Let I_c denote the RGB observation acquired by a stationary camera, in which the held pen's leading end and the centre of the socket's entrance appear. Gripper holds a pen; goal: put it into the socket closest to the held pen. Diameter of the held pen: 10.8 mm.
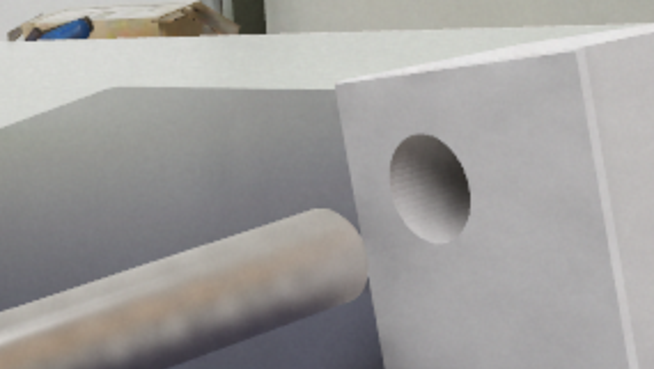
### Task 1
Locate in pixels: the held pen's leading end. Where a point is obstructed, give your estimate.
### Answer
(338, 252)
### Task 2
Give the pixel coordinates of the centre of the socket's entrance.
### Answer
(428, 188)
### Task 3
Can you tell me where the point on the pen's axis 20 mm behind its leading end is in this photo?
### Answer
(192, 303)
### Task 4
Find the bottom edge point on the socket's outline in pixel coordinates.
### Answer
(444, 243)
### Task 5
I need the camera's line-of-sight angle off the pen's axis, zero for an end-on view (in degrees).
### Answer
51
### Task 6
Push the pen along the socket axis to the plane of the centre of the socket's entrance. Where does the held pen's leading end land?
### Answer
(430, 228)
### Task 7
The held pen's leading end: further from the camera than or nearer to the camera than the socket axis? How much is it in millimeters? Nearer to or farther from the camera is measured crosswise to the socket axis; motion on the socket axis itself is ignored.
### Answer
2 mm further
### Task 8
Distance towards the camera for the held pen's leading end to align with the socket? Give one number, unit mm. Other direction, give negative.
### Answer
2
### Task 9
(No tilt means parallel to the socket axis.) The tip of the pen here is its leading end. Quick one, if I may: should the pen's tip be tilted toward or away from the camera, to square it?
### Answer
Toward
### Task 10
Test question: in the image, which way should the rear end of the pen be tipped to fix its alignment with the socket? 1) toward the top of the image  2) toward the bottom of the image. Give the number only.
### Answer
1
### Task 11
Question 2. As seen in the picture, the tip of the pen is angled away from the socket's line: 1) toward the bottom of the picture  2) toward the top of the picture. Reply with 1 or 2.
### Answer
2
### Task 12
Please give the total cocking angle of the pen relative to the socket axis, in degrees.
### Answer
5
